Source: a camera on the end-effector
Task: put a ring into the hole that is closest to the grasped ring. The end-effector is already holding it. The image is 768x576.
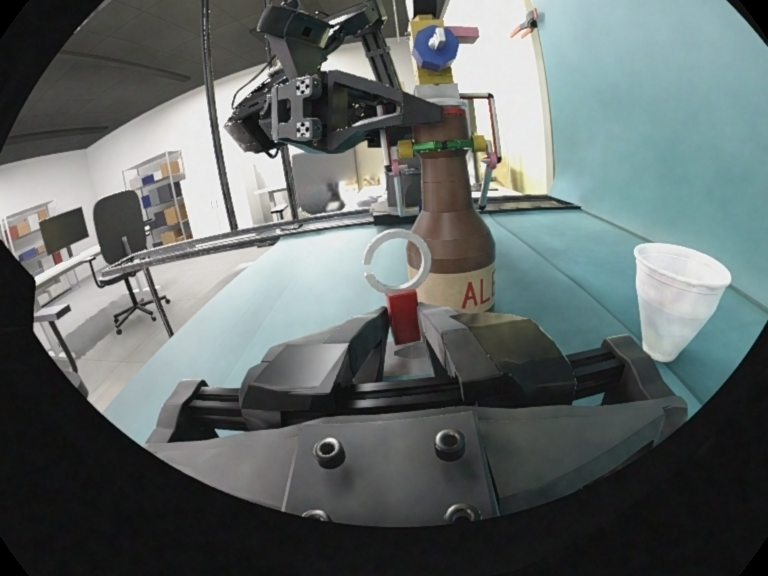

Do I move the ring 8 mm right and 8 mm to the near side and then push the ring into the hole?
Yes. It's already straight, so go ahead.
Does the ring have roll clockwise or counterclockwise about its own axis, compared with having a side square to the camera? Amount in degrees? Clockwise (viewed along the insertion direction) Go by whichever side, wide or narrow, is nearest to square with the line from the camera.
Counterclockwise, 8°
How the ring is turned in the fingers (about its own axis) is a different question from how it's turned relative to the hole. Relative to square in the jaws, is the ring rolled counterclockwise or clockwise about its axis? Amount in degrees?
Counterclockwise, 9°
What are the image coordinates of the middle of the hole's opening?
[422, 350]
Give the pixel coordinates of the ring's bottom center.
[406, 338]
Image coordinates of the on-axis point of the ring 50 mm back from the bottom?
[395, 246]
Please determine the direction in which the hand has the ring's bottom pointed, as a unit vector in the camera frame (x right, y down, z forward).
[0.13, 0.90, 0.42]
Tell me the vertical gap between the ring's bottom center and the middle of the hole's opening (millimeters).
3 mm
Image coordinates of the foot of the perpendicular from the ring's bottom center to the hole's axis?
[422, 346]
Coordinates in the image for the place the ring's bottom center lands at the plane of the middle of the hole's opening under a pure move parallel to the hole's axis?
[406, 343]
